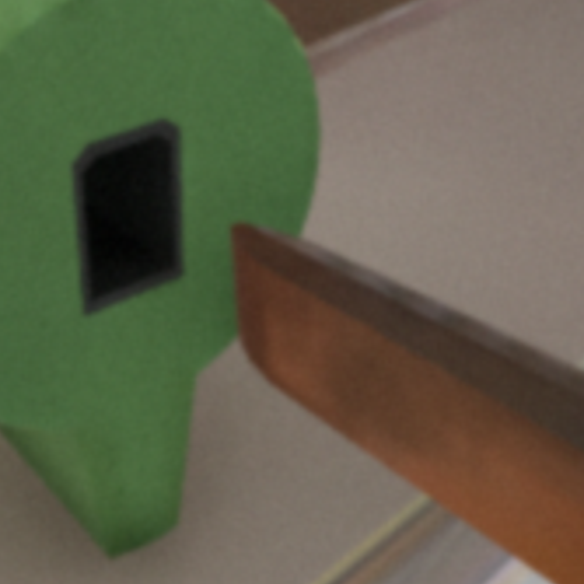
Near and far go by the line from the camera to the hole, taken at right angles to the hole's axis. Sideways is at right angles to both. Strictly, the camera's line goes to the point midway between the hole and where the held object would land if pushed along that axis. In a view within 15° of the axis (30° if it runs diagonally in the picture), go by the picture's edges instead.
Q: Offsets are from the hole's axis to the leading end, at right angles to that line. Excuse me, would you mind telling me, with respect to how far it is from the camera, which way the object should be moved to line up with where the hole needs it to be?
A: Farther from the camera

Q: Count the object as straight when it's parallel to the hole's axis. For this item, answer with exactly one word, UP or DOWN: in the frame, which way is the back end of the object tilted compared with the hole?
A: UP

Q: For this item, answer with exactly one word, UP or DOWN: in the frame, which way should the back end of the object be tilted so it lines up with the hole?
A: DOWN

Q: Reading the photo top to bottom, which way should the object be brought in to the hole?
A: Toward the bottom

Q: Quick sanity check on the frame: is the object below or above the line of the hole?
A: Above

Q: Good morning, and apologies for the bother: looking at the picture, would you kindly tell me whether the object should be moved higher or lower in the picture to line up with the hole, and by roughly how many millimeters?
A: Lower, by 1 mm

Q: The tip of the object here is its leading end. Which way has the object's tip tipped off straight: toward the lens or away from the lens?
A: Away from the lens, by 4.8°.

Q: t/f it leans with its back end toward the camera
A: true

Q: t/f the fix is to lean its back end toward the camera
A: false
